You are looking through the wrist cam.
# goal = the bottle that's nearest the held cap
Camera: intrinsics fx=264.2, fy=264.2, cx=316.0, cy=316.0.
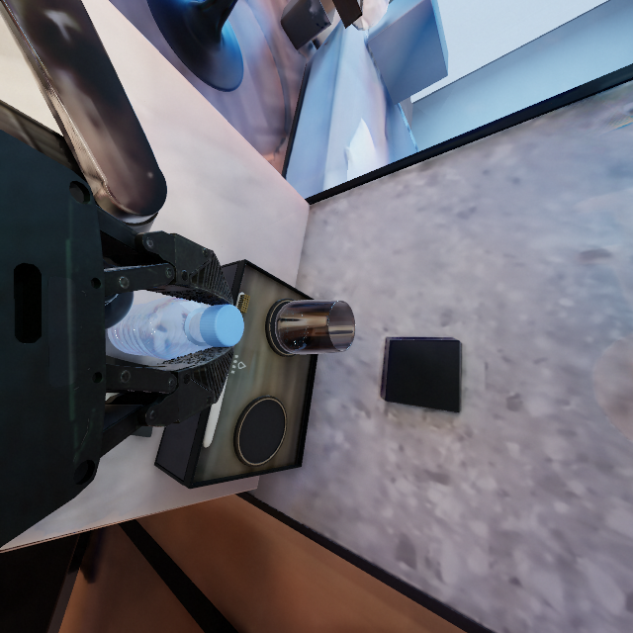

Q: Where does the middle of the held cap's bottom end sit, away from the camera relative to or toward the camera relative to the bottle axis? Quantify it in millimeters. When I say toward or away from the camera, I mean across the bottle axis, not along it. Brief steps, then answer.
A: Leading end at (215, 326), bottle at (210, 326)
Gap along the axis ≈ 21.6 mm
Pushed straight on, it lands at (200, 326)
Its miss has a component of 10.5 px toward the camera
Scale that way ≈ 1.19 px/mm
Offset = 10.5 / 1.19 = 8.8 mm
So: toward, 8.8 mm
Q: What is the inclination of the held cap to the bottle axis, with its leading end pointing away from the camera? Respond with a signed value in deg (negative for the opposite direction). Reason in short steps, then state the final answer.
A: If it were straight, the held cap would be seen about 32° from end-on
It's seen about 46° from end-on
Its back end leans 46 - 32 = 14° away from the camera, so its leading end points toward the camera
So: -14
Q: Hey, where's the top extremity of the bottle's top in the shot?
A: (210, 310)
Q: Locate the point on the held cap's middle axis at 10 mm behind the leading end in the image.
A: (226, 325)
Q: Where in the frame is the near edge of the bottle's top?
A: (195, 327)
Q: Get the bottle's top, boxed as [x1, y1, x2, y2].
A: [195, 310, 224, 342]
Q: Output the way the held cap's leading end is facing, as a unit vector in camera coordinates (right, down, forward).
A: [-0.92, 0.05, 0.39]
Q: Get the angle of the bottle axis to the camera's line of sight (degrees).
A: 31°
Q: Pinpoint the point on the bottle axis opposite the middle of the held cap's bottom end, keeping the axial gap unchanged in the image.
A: (226, 326)
